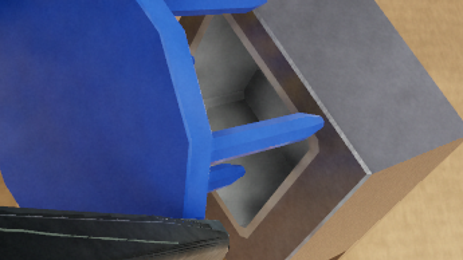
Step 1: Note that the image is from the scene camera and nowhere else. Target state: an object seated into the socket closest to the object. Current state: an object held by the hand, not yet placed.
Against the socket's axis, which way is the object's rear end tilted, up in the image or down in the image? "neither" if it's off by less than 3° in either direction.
neither
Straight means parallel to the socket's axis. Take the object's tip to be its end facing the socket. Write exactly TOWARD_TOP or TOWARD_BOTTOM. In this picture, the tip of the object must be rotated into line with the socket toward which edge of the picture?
TOWARD_TOP
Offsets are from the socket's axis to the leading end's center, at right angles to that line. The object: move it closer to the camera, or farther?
Farther
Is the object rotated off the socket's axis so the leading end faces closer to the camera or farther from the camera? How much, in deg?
5° farther
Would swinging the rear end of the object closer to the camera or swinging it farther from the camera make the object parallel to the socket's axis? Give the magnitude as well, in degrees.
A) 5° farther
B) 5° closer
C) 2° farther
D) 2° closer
A
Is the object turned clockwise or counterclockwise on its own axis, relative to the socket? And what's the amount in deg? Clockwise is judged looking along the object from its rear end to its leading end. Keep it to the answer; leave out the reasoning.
14° clockwise
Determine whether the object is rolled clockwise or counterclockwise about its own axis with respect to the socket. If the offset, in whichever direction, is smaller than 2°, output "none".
clockwise
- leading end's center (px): (252, 89)
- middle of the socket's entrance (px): (231, 126)
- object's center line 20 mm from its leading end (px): (167, 103)
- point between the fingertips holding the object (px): (124, 73)
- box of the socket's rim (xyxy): [163, 7, 313, 231]
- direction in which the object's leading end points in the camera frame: [0.58, -0.29, 0.76]
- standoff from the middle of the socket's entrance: 2.6 mm
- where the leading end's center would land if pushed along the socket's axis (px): (263, 86)
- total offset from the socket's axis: 14.4 mm
